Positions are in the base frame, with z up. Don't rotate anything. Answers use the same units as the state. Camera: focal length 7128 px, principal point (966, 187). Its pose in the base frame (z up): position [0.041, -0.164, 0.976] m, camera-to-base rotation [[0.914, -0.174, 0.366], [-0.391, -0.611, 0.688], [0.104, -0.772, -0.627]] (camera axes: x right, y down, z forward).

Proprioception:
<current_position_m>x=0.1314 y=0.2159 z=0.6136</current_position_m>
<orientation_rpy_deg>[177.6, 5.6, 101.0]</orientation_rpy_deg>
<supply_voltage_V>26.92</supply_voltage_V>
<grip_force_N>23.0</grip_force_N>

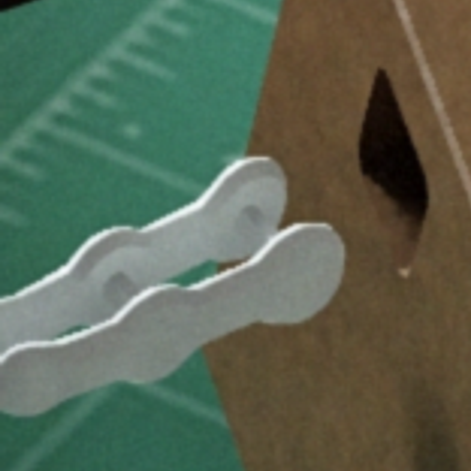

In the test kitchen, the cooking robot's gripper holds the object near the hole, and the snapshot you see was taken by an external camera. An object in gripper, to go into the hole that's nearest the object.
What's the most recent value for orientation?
[177.6, 5.6, 101.0]

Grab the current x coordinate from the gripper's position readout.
0.1314 m

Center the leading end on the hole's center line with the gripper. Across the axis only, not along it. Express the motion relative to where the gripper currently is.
x=0.0000 y=-0.0026 z=0.0059
